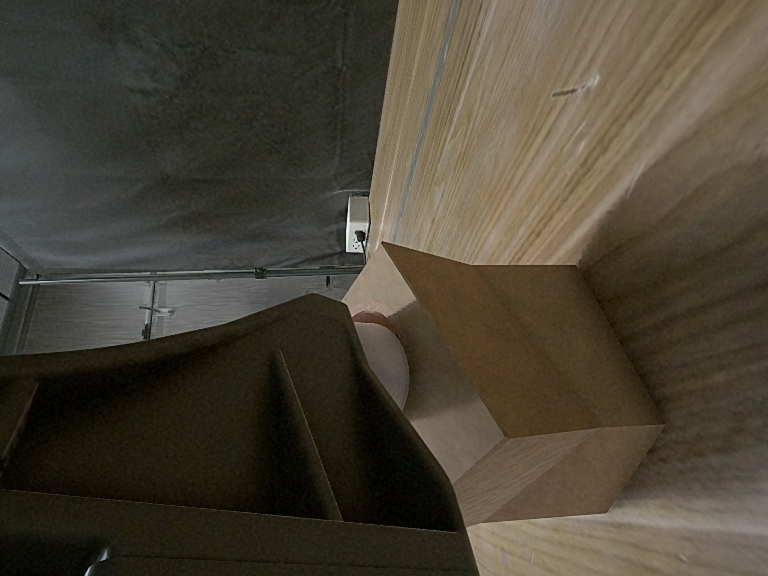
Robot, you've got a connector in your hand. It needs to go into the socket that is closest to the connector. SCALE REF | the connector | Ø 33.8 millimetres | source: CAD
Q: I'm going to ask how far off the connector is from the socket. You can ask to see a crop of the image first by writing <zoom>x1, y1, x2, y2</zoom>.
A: <zoom>280, 240, 520, 480</zoom>
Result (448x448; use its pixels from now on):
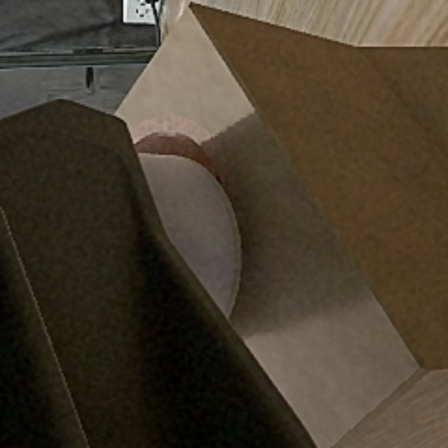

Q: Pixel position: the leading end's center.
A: [173, 253]

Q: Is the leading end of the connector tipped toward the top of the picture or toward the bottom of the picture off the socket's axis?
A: up

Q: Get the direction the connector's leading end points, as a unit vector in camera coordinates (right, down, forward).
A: [0.73, 0.09, 0.68]

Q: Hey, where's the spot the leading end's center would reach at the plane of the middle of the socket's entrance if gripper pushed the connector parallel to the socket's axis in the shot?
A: [181, 254]

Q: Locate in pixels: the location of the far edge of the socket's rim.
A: [98, 232]

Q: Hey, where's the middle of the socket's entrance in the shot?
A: [157, 233]

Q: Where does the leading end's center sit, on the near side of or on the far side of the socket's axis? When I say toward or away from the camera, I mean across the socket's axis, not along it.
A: near side

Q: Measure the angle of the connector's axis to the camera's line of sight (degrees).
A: 48°

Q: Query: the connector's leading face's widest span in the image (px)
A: 200 px

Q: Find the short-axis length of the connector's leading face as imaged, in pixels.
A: 130 px

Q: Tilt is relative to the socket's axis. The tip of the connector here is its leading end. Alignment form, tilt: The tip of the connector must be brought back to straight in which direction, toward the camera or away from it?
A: The tip must be brought back 2° toward the camera.

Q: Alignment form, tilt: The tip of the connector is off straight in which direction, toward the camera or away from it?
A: The tip is off straight by 2° away from the camera.
